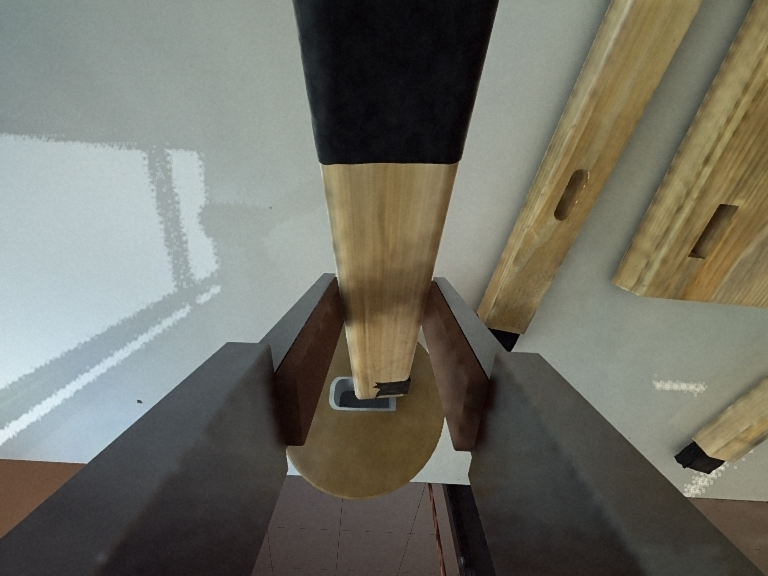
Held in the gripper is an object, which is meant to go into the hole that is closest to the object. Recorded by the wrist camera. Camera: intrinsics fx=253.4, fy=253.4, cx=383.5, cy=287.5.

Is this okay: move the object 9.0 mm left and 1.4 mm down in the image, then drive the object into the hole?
Not yet. Swing the object's rear end 6° down in the image, pivoting on its leading end. Turn it 5° clockwise, as seen from its rear end. Then make that move, and push it straight in.
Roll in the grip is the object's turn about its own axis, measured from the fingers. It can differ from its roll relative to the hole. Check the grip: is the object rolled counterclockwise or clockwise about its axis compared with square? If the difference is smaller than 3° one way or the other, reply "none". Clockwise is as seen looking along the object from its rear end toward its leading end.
Counterclockwise
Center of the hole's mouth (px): [362, 392]
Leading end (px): [380, 388]
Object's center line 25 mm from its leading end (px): [381, 367]
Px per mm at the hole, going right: 1.9
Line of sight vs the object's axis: 21°
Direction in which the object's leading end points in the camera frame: [-0.03, 0.68, 0.73]
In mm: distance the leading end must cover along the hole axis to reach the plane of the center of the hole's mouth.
Hard to tell when looking along the axis: about 0 to 13 mm. A side view would settle it.
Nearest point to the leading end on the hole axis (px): [362, 391]
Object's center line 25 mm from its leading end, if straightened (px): [381, 373]
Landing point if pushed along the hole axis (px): [380, 390]
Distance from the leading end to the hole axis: 9.2 mm
